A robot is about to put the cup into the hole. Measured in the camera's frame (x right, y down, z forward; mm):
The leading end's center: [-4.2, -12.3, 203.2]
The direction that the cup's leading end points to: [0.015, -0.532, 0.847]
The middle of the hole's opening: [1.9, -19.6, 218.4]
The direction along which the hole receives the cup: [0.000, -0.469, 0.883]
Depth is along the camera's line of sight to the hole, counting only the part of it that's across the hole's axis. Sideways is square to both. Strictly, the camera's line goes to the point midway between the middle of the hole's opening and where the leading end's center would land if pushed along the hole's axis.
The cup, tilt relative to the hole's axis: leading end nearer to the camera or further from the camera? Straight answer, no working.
nearer

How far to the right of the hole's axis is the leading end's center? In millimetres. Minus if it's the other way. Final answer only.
-6

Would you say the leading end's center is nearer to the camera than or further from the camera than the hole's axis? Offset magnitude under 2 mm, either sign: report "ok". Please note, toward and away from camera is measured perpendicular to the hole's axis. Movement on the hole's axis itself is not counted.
ok

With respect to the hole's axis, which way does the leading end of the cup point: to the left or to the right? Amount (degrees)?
right, 1°
